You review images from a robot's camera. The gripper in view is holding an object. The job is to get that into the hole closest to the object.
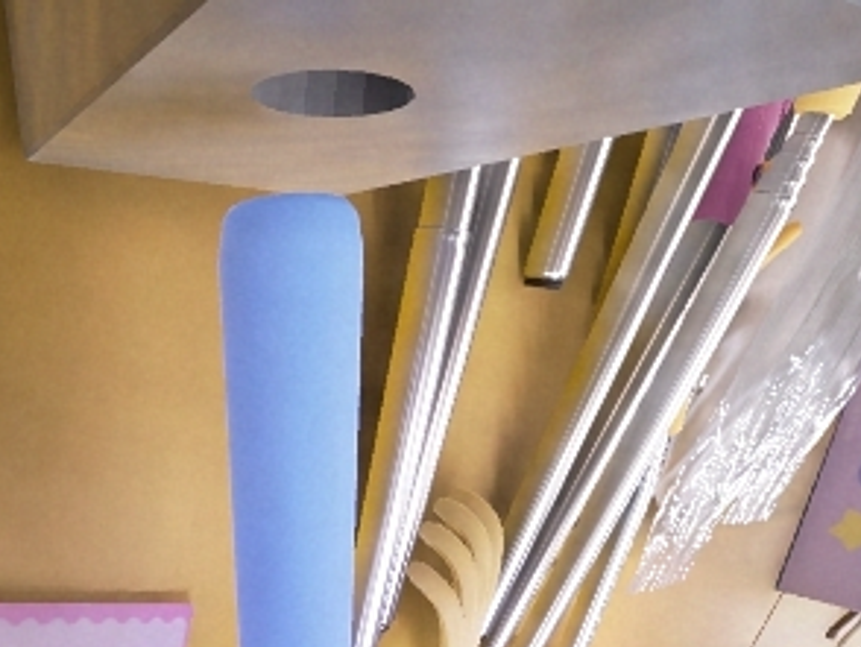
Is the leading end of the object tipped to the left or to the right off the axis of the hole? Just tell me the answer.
Left
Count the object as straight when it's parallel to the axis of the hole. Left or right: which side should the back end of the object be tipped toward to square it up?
Left
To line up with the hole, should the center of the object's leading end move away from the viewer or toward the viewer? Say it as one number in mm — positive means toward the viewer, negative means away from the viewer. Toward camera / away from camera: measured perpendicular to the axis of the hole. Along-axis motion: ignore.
-2.9
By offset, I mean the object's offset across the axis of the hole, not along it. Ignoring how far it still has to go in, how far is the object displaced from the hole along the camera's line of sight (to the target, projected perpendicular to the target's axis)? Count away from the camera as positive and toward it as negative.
-2.9 mm
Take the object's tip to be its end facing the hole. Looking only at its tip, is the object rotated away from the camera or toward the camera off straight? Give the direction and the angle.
Away from the camera, 4°
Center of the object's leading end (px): (289, 207)
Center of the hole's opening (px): (332, 96)
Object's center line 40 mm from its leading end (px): (294, 640)
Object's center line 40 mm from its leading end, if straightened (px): (266, 630)
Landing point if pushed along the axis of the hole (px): (295, 84)
